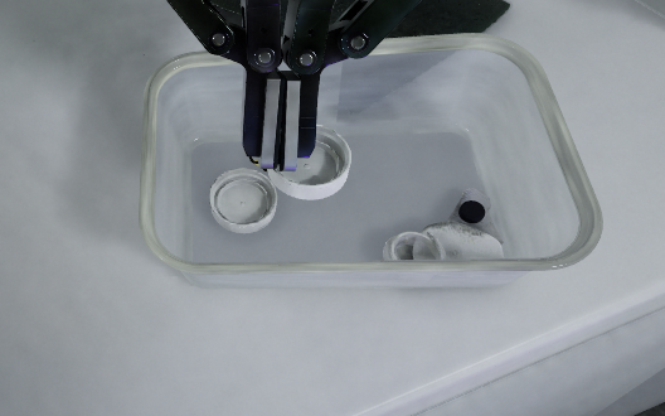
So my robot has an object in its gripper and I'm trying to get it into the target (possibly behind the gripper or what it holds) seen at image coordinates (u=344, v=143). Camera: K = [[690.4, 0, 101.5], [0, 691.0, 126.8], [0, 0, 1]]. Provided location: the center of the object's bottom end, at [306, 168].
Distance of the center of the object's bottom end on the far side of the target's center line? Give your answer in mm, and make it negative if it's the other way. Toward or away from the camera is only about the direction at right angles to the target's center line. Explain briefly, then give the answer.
Bottom at [306, 168], target at [344, 143]
Gap along the axis ≈ 6.5 mm
Pushed straight in, it lands at [305, 177]
Its miss has a component of 39.5 px toward the camera
Scale that way ≈ 1.98 px/mm
Offset = 39.5 / 1.98 = 19.9 mm
So: -19.9
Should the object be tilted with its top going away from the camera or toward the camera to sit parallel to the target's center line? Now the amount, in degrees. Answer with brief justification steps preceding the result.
If it were straight, the object would be seen about 33° from end-on
It's seen about 38° from end-on
Its top leans 38 - 33 = 5° away from the camera, so its bottom points toward the camera
So: toward, 5 degrees
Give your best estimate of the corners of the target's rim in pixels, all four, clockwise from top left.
[151, 58], [521, 34], [611, 259], [144, 265]
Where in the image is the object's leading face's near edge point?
[301, 199]
